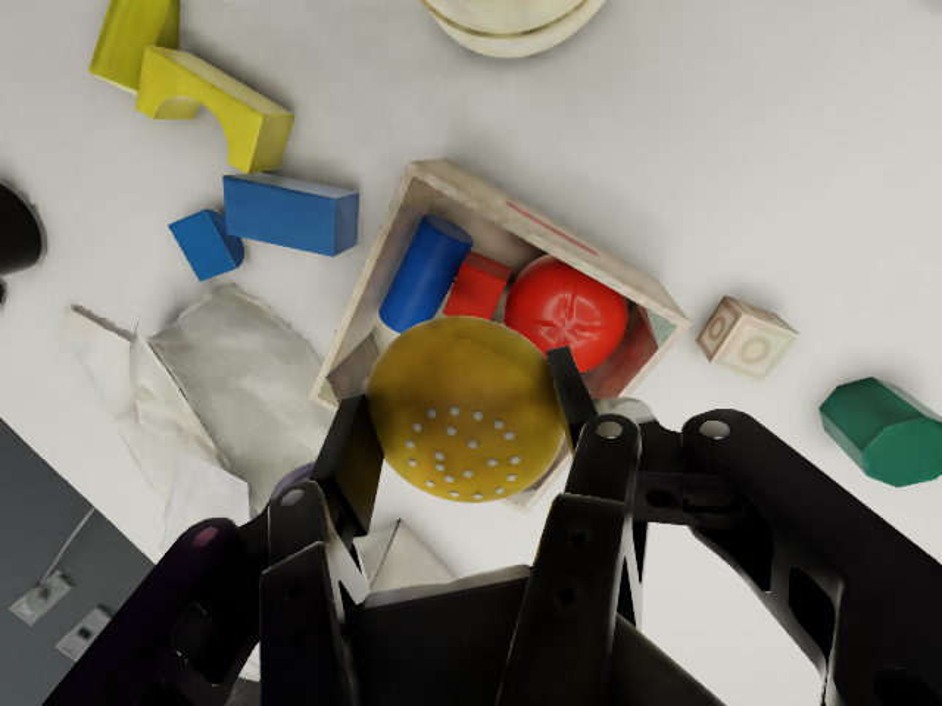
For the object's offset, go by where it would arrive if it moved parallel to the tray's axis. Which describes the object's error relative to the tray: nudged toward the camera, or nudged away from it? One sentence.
It's nudged toward the camera.
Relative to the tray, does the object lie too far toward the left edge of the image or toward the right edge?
It lies too far toward the right edge.
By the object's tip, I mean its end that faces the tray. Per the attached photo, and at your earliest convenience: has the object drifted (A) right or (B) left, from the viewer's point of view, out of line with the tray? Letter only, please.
A
